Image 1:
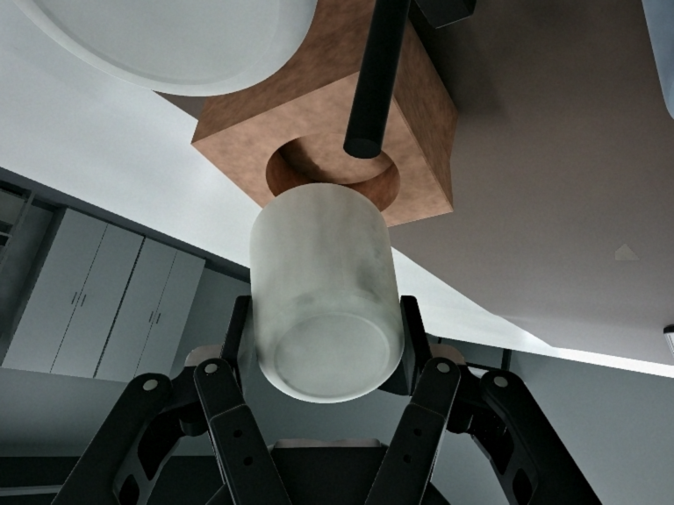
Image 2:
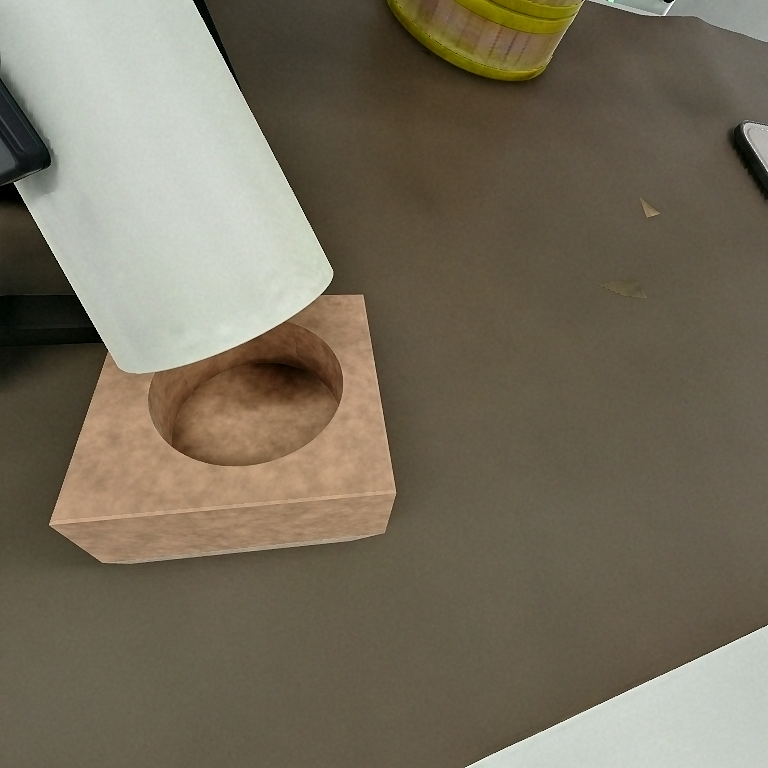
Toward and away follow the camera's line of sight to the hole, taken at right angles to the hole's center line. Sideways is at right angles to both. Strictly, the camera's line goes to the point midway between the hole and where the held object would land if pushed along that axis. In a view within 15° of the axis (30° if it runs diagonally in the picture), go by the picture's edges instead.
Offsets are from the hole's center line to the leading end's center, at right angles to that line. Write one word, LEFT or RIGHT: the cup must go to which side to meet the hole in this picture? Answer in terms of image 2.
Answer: RIGHT

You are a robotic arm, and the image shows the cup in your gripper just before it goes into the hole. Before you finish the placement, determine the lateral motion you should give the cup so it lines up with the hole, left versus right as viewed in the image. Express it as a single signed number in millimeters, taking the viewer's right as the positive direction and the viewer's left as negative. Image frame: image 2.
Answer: +1.1 mm

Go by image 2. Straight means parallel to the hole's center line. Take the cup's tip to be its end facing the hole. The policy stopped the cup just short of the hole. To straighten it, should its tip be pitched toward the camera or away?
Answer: Its tip should be pitched away from the camera.

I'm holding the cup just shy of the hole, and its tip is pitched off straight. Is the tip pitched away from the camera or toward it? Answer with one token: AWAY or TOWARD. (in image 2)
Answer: TOWARD

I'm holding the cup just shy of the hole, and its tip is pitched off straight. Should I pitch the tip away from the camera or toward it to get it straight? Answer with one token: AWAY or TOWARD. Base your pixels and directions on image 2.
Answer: AWAY

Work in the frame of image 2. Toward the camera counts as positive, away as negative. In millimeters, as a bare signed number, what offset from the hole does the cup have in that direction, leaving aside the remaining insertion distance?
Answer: 3.6

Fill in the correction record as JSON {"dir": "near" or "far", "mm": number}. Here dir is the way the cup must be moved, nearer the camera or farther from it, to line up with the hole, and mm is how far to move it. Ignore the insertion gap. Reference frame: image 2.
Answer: {"dir": "far", "mm": 3.6}

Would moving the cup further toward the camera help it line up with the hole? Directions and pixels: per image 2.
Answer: No

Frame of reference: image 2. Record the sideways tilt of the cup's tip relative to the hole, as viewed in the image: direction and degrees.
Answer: Right, 14°

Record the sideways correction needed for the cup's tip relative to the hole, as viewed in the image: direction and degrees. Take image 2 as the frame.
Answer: Left, 14°

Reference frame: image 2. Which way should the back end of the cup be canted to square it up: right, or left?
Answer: It should be canted right.
